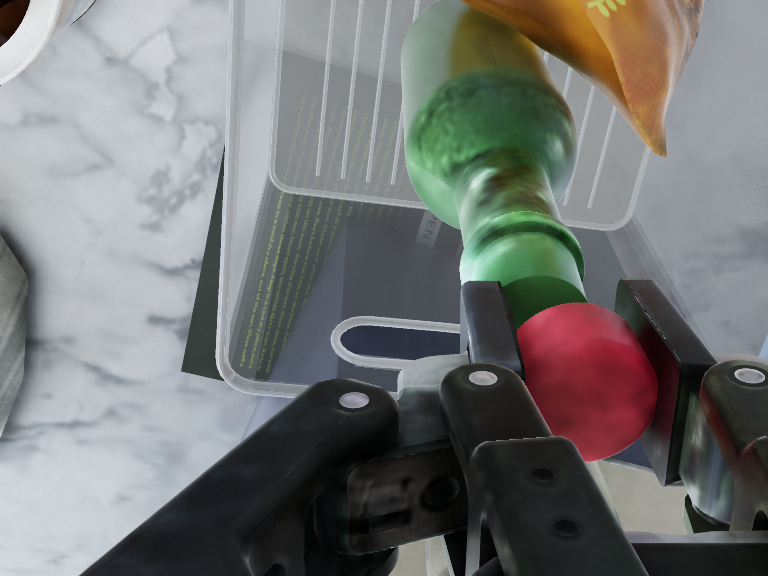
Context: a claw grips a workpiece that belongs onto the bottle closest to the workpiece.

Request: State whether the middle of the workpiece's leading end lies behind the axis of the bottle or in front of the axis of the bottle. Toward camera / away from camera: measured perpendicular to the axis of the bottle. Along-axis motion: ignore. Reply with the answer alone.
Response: In front
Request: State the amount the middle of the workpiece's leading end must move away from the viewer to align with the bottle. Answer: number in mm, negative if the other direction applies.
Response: 1.0
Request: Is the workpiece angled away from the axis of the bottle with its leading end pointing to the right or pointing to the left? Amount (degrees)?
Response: Left, 3°
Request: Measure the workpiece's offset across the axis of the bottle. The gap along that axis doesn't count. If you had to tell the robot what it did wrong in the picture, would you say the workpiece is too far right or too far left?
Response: I'd say it's too far right.
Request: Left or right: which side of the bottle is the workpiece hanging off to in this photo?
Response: right
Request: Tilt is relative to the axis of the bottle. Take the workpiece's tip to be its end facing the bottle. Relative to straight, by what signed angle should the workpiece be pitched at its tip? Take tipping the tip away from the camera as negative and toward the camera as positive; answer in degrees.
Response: +4°
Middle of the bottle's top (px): [535, 323]
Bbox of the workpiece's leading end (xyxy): [501, 301, 638, 419]
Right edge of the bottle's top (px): [590, 308]
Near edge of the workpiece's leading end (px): [553, 304]
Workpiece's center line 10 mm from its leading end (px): [582, 393]
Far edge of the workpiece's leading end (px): [584, 416]
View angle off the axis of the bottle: 34°
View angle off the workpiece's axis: 33°
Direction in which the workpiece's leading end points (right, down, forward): [-0.02, -0.44, 0.90]
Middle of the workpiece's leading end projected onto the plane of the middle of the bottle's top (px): [555, 313]
